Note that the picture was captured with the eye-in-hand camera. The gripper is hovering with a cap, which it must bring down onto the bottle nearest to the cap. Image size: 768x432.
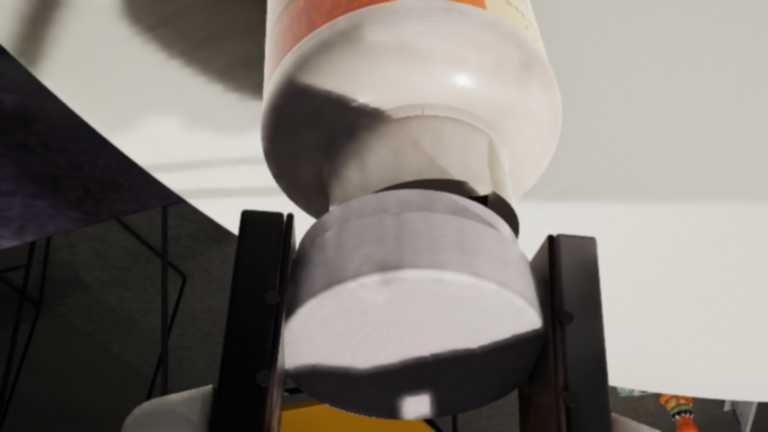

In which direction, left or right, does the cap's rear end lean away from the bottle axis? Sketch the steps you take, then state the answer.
Leading end at (407, 268)
10 mm back along its center line: (409, 319)
If it were straight, that would be at (413, 322)
The difference has a component of 3.3 px left
At about 6.55 px/mm, that's 3.3 / 6.55 = 0.5 mm
Its rear end leans asin(0.5 / 10) = 3° that way, so its leading end points right
=> Left
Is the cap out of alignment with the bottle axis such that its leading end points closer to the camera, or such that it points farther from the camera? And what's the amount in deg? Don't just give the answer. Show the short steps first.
If it were straight, the cap would be seen about 55° from end-on
It's seen about 51° from end-on
Its rear end leans 55 - 51 = 4° closer to the camera, so its leading end points farther from the camera
=> Farther, 4°
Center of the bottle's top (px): (425, 241)
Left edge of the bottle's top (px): (330, 252)
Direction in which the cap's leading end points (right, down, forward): [-0.01, -0.73, 0.68]
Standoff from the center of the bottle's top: 6.7 mm
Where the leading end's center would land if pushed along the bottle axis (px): (404, 235)
